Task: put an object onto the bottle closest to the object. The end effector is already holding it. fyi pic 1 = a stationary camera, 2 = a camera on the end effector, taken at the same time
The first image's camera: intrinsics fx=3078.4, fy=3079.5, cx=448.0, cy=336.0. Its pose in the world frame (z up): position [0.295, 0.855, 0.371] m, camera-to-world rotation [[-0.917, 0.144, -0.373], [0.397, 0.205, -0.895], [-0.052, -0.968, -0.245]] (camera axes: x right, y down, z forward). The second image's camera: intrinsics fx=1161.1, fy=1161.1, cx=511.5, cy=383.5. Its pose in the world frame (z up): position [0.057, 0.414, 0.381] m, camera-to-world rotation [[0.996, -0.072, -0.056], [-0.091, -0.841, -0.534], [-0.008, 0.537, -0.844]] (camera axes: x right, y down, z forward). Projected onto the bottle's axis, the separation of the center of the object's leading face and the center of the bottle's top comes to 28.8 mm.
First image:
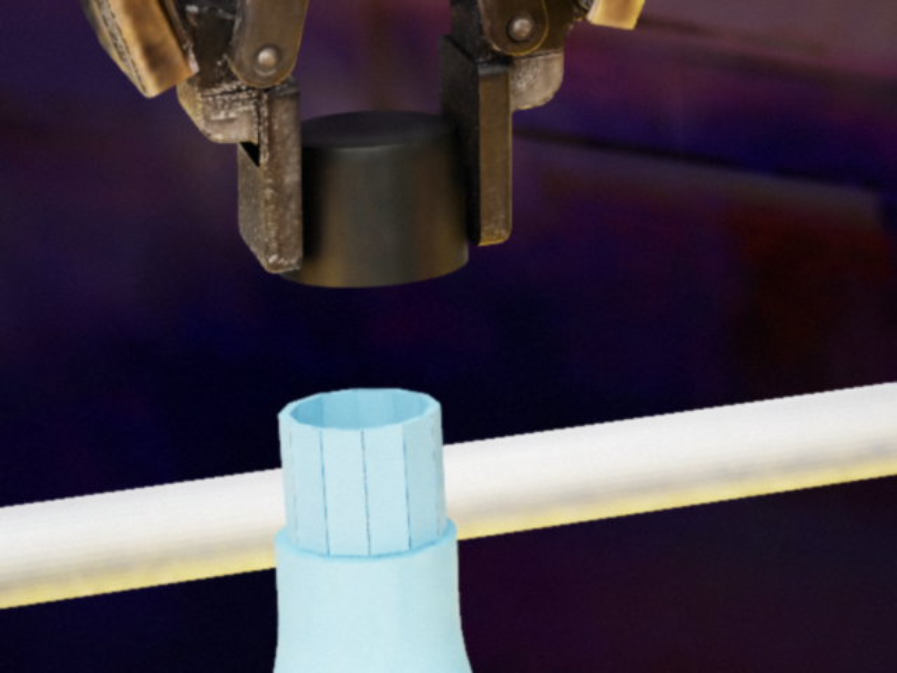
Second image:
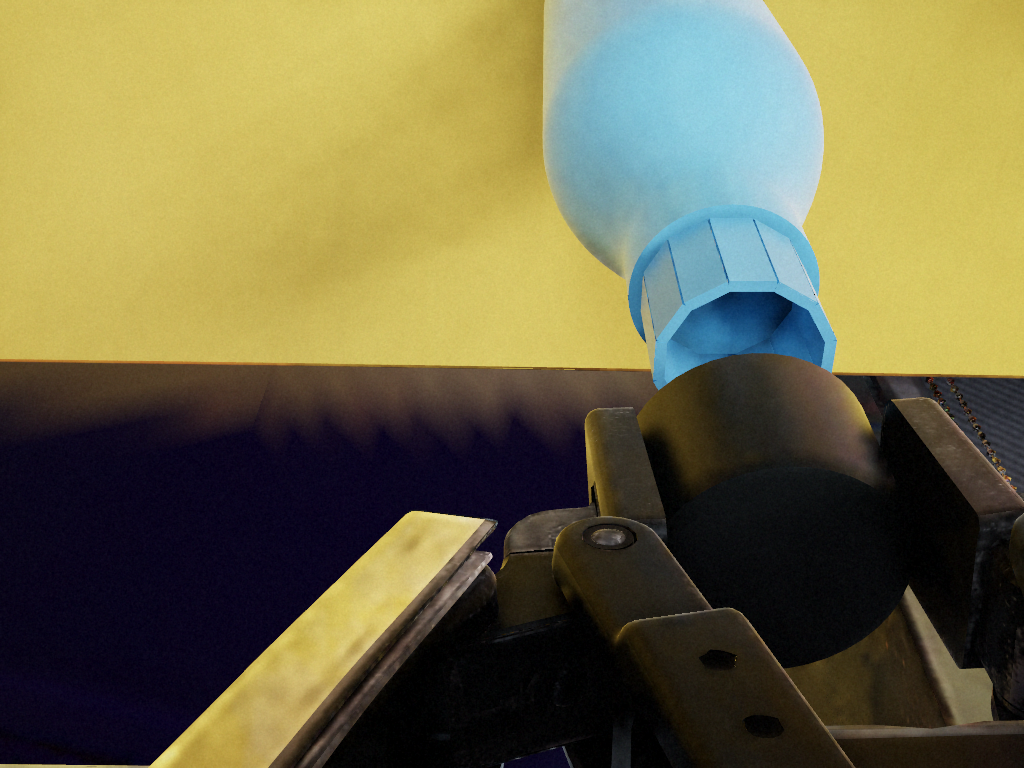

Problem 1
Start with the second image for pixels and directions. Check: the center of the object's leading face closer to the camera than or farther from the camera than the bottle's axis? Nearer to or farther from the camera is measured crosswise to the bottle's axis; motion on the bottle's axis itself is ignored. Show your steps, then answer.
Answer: The second image: leading end at (745, 457), bottle at (744, 361)
The first image: leading end at (372, 264), bottle at (359, 408)
Let g be the gap along the axis, d the offset away from the second image's camera, and s the offset to the right in the second image
s ≈ -4.1 mm
In the second image it looks 14.1 mm out along the axis: 0.54 g + 0.84 d + 0.02 s = 14.1
In the first image it looks 28.0 mm out along the axis: 0.96 g + 0.22 d - 0.15 s = 28.0
Solving: g = 28.9 mm, d = -1.7 mm
=> closer
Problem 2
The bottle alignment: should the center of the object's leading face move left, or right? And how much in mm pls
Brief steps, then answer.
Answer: Leading end at (745, 457), bottle at (744, 361)
Gap along the axis ≈ 28.8 mm
Pushed straight on, it lands at (718, 359)
Its miss has a component of 24.1 px left
Scale that way ≈ 5.86 px/mm
Offset = 24.1 / 5.86 = 4.1 mm
=> right, 4.1 mm
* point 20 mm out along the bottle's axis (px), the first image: (353, 310)
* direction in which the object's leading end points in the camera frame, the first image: [0.06, 0.97, 0.25]
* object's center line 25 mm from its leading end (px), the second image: (777, 567)
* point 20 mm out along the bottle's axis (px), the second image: (764, 426)
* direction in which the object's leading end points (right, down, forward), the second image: [0.00, -0.53, 0.85]
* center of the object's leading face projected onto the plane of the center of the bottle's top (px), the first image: (381, 406)
